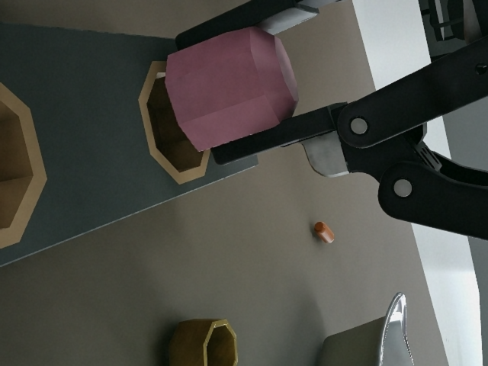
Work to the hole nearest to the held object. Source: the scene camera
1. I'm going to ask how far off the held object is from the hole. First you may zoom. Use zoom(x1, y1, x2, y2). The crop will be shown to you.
zoom(60, 0, 320, 260)
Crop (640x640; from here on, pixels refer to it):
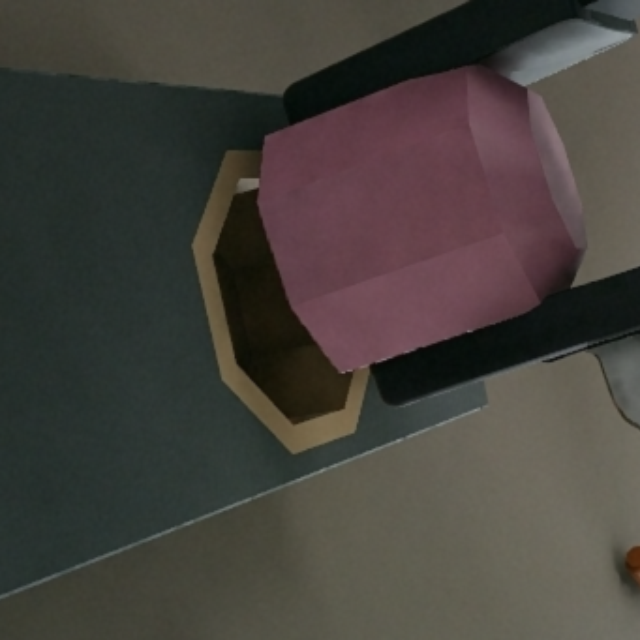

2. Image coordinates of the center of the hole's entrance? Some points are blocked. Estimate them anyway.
(294, 298)

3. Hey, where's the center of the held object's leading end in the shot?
(319, 256)

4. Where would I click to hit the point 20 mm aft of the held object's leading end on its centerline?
(475, 200)

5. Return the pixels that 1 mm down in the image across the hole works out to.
8.3

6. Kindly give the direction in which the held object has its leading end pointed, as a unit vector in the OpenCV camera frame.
[-0.92, 0.27, 0.30]

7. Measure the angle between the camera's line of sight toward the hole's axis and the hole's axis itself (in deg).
58

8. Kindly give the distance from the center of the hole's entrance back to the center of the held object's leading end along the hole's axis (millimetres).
6

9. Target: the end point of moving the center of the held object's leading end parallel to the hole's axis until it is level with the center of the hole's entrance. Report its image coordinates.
(278, 265)

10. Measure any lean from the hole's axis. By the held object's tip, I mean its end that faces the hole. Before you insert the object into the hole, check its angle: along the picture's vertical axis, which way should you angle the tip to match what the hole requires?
Up

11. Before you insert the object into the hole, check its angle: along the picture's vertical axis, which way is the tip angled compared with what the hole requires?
Down

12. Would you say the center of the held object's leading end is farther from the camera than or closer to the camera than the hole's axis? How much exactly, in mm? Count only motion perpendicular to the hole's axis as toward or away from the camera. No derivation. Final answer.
2 mm closer

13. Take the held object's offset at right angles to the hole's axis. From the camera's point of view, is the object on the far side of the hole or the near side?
The near side

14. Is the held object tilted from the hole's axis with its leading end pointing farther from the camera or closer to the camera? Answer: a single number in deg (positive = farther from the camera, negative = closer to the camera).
-11
